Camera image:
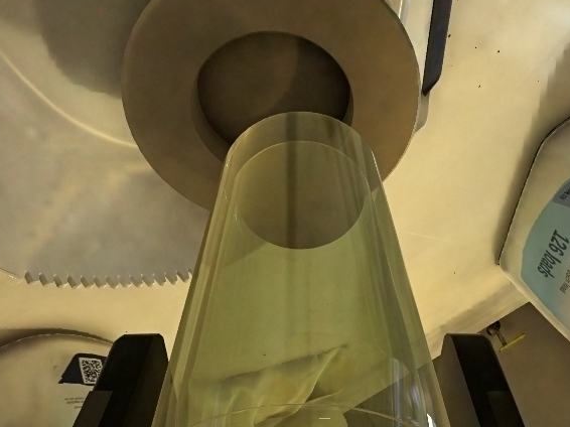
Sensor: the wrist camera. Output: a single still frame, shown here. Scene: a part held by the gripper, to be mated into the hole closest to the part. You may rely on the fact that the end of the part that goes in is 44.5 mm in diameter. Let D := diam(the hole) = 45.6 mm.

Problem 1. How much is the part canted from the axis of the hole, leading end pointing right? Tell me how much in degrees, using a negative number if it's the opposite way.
0

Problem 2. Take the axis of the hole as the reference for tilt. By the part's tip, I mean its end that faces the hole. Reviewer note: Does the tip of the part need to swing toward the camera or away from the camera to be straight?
The tip needs to swing 4° toward the camera.

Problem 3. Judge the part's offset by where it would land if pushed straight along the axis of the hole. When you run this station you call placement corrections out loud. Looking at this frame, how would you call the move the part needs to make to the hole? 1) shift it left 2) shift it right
1

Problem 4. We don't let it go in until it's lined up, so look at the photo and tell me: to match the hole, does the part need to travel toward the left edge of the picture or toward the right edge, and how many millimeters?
Toward the left edge, 8.6 mm

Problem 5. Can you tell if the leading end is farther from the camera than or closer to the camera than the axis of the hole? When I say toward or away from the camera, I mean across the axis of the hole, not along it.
farther

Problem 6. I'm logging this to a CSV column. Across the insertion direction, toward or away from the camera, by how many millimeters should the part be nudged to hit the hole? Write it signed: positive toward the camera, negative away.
17.0
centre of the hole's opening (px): (272, 111)
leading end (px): (300, 181)
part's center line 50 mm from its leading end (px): (300, 309)
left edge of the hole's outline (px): (190, 108)
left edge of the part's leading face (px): (222, 178)
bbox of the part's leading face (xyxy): [223, 109, 376, 242]
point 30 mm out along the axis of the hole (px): (267, 170)
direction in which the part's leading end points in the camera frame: [-0.01, -0.52, 0.85]
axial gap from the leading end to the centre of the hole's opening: 9.0 mm
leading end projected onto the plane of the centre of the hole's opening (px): (300, 164)
